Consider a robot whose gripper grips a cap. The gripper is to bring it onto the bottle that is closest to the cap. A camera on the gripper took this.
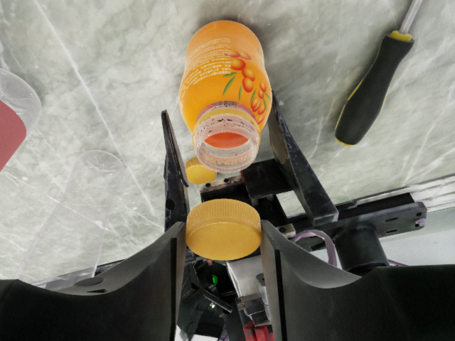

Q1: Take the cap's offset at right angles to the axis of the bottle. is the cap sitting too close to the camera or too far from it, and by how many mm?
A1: too far from the camera, 22.8 mm
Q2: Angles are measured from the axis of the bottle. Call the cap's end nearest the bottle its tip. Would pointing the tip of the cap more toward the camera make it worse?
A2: No
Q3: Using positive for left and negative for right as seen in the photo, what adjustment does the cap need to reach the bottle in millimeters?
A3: -2.4 mm
